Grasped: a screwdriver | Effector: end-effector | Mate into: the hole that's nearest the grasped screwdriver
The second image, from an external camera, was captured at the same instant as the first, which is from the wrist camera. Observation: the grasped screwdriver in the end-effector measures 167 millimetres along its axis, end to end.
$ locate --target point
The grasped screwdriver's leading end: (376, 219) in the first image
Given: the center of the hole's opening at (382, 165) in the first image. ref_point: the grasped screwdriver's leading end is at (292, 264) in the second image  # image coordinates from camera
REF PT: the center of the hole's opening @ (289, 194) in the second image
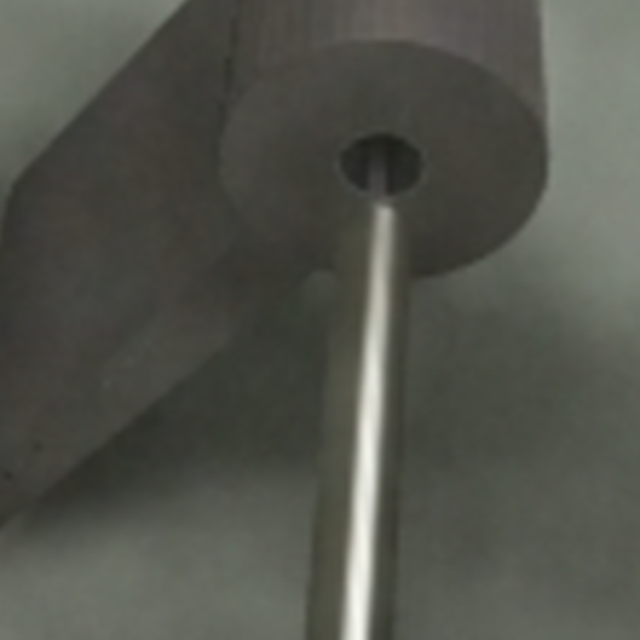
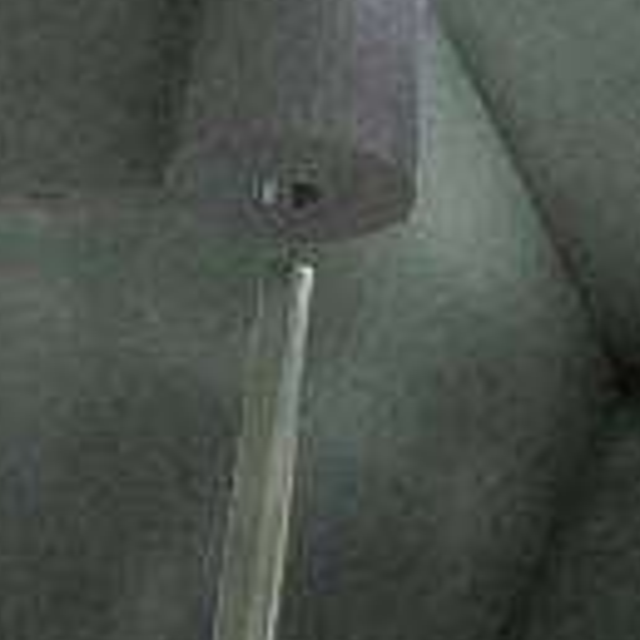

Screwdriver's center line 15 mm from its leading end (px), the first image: (365, 408)
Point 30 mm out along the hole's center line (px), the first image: (370, 546)
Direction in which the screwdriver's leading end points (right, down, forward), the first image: [0.10, -0.57, 0.82]
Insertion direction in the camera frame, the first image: [0.08, -0.56, 0.83]
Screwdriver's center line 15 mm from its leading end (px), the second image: (270, 445)
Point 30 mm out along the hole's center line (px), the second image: (253, 548)
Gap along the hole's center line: 7.0 mm
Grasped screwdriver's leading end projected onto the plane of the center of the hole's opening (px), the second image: (299, 186)
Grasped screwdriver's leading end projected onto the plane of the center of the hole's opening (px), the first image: (378, 143)
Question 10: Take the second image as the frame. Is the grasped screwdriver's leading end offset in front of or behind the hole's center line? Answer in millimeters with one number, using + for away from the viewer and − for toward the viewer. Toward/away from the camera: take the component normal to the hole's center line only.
-1.8
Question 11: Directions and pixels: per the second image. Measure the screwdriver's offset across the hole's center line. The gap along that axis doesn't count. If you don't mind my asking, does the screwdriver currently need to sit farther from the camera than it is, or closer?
farther
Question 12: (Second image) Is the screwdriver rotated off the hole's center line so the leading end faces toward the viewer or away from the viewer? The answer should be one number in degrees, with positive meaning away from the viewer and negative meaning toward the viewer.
0
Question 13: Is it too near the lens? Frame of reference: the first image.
Yes
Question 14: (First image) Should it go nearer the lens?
No
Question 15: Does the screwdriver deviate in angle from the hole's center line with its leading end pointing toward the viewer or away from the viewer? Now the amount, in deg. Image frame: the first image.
Toward, 1 deg
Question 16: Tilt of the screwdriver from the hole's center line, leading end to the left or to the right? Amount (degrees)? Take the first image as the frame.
Right, 1 deg
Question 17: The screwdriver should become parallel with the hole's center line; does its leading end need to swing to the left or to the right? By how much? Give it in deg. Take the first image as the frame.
Left, 1 deg
